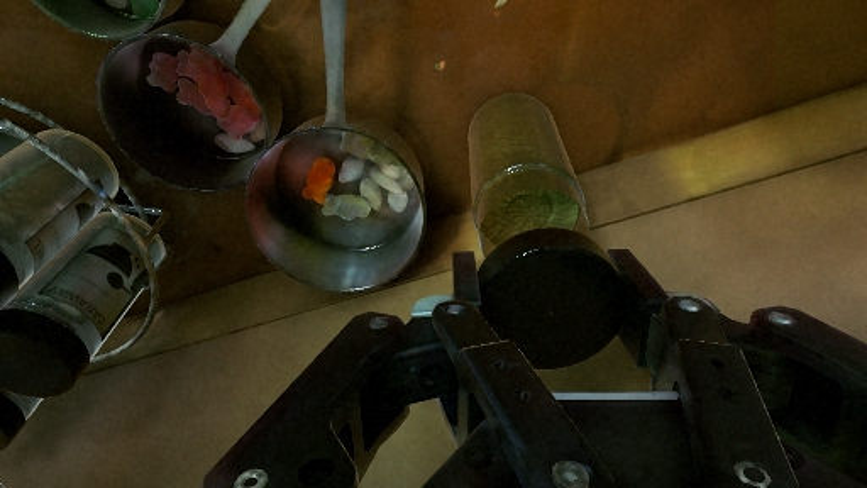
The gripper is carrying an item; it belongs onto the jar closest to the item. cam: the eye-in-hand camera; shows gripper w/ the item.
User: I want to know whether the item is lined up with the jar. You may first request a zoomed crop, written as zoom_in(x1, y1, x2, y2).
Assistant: zoom_in(420, 140, 670, 390)
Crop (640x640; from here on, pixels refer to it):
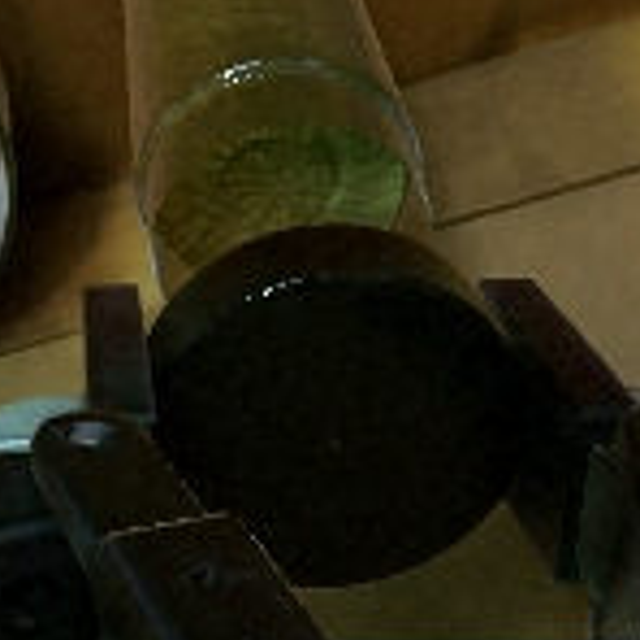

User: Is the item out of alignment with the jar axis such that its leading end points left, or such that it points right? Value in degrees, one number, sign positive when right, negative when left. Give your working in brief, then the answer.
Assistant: Leading end at (316,385)
10 mm back along its center line: (331,432)
If it were straight, that would be at (328,442)
The difference has a component of 4.7 px right
At about 8.65 px/mm, that's 4.7 / 8.65 = 0.5 mm
Its back end leans asin(0.5 / 10) = 3° that way, so its leading end points left
Answer: -3

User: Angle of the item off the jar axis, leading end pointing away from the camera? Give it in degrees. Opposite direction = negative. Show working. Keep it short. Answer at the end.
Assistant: If it were straight, the item would be seen about 43° from end-on
It's seen about 35° from end-on
Its back end leans 43 - 35 = 8° towards the camera, so its leading end points away from the camera
Answer: 8

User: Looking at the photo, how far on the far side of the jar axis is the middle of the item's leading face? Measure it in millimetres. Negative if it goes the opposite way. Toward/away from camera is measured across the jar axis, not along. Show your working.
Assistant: Leading end at (316,385), jar at (278,194)
Gap along the axis ≈ 42.5 mm
Pushed straight on, it lands at (276,193)
Its miss has a component of 1.0 px towards the camera
Scale that way ≈ 5.47 px/mm
Offset = 1.0 / 5.47 = 0.2 mm
Answer: -0.2
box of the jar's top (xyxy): [154, 85, 404, 290]
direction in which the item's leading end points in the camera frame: [0.02, -0.47, 0.88]
